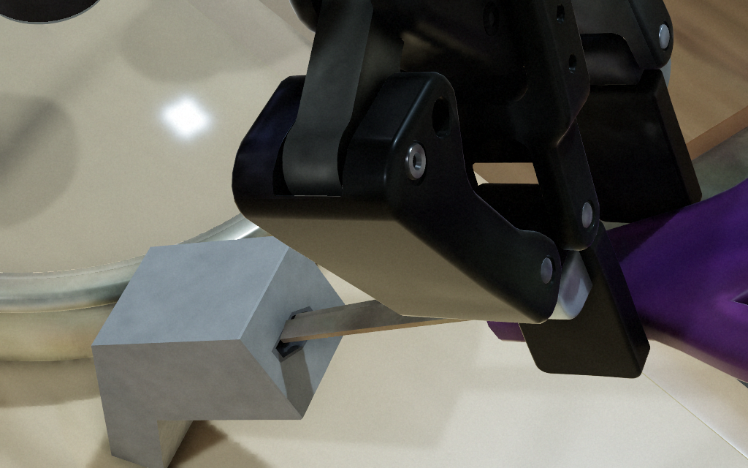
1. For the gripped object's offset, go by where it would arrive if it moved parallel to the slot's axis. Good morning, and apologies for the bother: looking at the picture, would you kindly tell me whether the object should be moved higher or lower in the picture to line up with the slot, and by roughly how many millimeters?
Lower, by 1.4 mm

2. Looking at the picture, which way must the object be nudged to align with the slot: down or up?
Down

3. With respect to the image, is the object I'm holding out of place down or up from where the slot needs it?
up

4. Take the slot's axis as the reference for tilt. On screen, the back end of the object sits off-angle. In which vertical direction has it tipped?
Up

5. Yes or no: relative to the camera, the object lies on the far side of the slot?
No

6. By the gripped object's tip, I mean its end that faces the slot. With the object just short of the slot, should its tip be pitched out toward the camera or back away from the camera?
Out toward the camera
